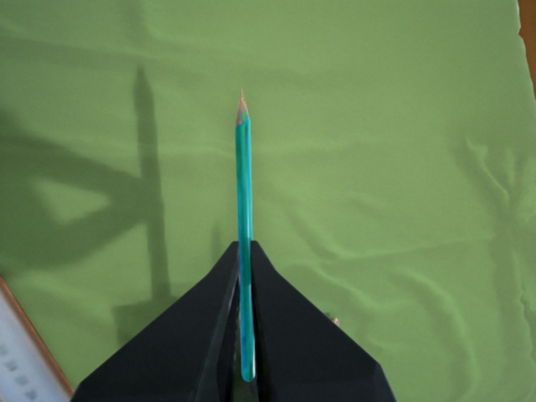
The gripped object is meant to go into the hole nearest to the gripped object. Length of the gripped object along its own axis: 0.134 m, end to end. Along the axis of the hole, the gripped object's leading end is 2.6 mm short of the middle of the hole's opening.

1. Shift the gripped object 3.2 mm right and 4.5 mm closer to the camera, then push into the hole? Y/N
No. Swing the gripped object's back end 6° left, pivoting on its leading end. Then make that move, and slide it straight in.
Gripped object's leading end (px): x=248, y=376
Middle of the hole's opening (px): x=256, y=386
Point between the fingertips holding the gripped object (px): x=245, y=251
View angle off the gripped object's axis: 48°
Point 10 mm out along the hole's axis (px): x=254, y=367
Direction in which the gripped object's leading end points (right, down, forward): [0.01, 0.99, 0.12]
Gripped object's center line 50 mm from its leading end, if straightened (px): x=233, y=278
